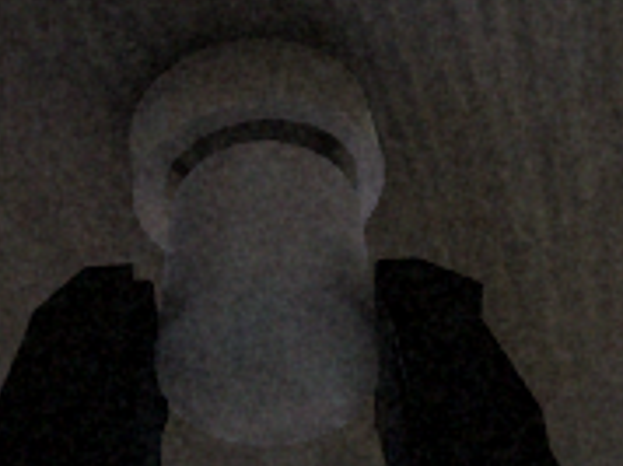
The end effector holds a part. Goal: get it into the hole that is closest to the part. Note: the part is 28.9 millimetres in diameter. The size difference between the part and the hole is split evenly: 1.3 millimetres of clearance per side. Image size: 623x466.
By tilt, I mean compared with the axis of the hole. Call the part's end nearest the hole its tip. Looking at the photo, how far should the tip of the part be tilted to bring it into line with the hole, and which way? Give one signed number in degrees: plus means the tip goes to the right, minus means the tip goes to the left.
-5°

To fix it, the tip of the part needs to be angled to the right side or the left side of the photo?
It needs to be angled to the left side.

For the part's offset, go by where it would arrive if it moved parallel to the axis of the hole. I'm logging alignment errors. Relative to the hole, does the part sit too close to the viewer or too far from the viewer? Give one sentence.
It sits too close to the viewer.

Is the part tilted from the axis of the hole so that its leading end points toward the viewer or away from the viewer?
away

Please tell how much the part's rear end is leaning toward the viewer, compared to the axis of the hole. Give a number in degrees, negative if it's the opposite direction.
13
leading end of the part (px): (265, 220)
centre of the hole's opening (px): (260, 193)
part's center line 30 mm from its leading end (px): (268, 367)
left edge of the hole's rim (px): (162, 209)
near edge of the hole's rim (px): (249, 122)
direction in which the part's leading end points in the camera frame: [0.01, -0.45, 0.89]

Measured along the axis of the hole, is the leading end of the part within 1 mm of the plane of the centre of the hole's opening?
no
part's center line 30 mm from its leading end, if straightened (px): (294, 398)
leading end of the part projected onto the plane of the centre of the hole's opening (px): (257, 174)
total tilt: 14 degrees
